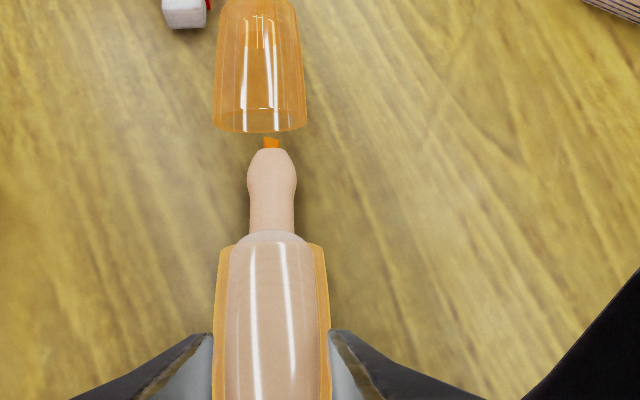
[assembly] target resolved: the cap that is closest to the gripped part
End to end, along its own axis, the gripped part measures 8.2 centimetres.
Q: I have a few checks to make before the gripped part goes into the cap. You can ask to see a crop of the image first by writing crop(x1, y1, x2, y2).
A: crop(150, 40, 400, 290)
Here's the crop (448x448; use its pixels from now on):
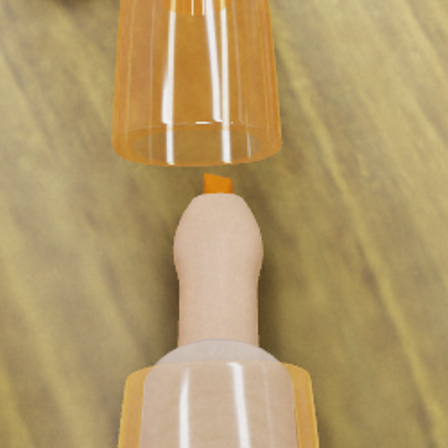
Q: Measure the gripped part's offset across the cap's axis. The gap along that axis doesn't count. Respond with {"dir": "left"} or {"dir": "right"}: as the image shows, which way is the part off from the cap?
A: {"dir": "right"}
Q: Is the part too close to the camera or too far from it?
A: Too far
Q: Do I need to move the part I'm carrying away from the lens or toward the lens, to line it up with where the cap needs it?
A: I need to move it toward the lens.
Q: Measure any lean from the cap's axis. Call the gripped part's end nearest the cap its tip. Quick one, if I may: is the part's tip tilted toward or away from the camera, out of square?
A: Away
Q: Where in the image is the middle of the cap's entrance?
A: (196, 146)
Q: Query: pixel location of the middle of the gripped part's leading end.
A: (217, 174)
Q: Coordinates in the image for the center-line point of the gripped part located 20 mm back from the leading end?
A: (218, 292)
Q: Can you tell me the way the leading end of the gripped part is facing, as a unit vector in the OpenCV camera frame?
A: [-0.04, -0.90, 0.44]
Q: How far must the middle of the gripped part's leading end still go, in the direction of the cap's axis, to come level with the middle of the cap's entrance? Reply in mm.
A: 2.8 mm
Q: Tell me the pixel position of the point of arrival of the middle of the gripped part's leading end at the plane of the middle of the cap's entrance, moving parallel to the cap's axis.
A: (217, 157)
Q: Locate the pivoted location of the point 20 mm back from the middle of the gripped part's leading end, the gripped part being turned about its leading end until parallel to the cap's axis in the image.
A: (220, 301)
